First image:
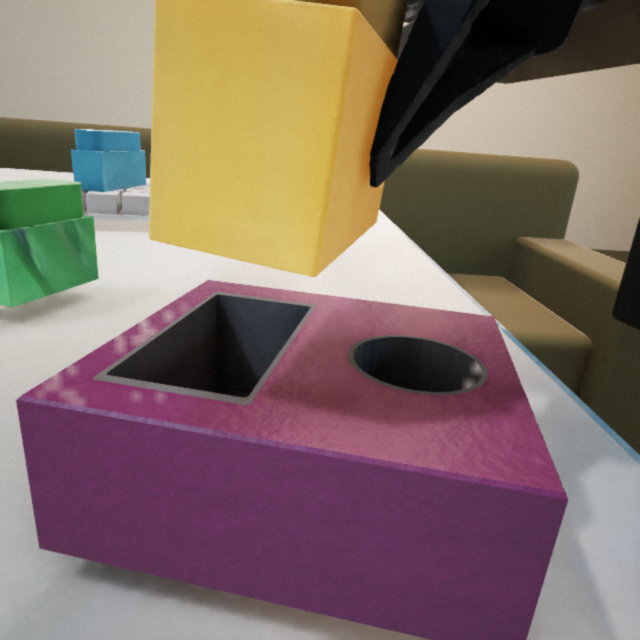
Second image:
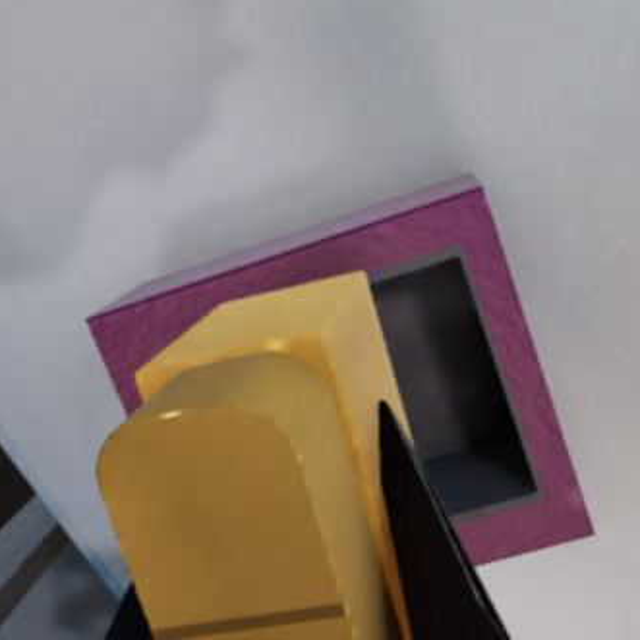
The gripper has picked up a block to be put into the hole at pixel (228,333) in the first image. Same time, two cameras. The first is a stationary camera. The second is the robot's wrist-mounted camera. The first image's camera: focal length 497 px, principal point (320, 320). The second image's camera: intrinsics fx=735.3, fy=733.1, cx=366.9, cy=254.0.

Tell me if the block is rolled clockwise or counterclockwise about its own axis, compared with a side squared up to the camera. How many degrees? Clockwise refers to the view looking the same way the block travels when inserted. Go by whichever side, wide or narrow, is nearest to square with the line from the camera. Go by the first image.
Clockwise, 17 deg

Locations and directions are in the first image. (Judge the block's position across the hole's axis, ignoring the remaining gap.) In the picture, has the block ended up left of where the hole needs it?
No

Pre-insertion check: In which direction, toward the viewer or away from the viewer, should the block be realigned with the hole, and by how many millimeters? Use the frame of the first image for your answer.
Away from the viewer, 18 mm

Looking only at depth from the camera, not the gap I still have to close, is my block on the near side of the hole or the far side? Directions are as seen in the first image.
It's on the near side.

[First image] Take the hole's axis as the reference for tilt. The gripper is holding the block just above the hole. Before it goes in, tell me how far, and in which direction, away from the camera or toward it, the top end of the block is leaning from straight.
2 degrees, toward the camera

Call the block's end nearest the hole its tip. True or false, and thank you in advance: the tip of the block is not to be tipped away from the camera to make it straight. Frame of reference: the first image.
True

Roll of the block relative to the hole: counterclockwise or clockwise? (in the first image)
Clockwise

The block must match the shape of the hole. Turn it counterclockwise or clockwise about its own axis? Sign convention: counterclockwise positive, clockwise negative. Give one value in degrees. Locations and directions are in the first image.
4
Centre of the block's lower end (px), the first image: (287, 229)
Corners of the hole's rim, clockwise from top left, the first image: (104, 374), (216, 294), (311, 306), (247, 398)
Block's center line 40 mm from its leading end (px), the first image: (314, 26)
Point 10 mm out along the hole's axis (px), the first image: (228, 299)
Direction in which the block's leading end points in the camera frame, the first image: [-0.15, 0.92, 0.37]
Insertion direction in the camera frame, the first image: [-0.07, 0.94, 0.34]
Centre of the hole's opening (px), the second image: (435, 396)
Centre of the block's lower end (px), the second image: (333, 429)
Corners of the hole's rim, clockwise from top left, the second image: (329, 297), (459, 255), (538, 492), (413, 526)
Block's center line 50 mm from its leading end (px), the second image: (261, 588)
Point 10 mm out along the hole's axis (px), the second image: (436, 413)
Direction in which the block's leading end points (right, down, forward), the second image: [0.15, -0.21, 0.97]
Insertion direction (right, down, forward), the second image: [0.07, -0.20, 0.98]
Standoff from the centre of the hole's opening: 33 mm
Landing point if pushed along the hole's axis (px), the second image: (348, 372)
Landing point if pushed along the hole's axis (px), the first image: (281, 362)

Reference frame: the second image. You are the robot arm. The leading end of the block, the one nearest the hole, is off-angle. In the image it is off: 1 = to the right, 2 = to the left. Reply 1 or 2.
1

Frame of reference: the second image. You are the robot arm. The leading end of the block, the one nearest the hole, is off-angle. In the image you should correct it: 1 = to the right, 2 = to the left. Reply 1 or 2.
2
